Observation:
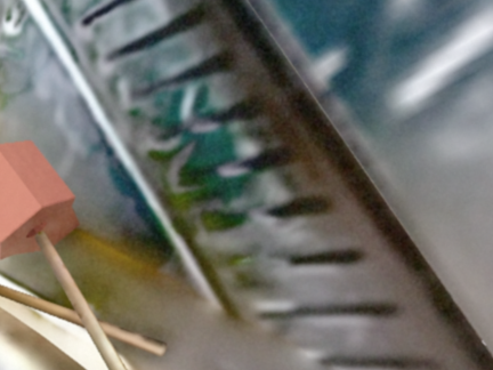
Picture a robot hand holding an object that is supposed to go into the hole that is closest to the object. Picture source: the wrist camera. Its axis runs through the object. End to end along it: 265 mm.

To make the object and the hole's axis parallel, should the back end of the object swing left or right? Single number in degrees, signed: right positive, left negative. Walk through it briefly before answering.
Leading end at [39, 233]
50 mm back along its center line: [106, 349]
If it were straight, that would be at [118, 342]
The difference has a component of 14.0 px left
At about 2.87 px/mm, that's 14.0 / 2.87 = 4.9 mm
Its back end leans asin(4.9 / 50) = 6° that way, so its leading end points right
=> 6
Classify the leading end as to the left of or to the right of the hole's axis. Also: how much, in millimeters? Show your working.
Leading end at [39, 233], hole at [36, 229]
Gap along the axis ≈ 1.7 mm
Pushed straight in, it lands at [36, 230]
Its miss has a component of 0.3 px left
Scale that way ≈ 2.57 px/mm
Offset = 0.3 / 2.57 = 0.1 mm
=> left, 0.1 mm
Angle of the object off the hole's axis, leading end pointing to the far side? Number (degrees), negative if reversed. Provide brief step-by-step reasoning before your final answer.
If it were straight, the object would be seen about 75° from end-on
It's seen about 64° from end-on
Its back end leans 75 - 64 = 11° to the near side, so its leading end points to the far side
=> 11
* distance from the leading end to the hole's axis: 0.3 mm
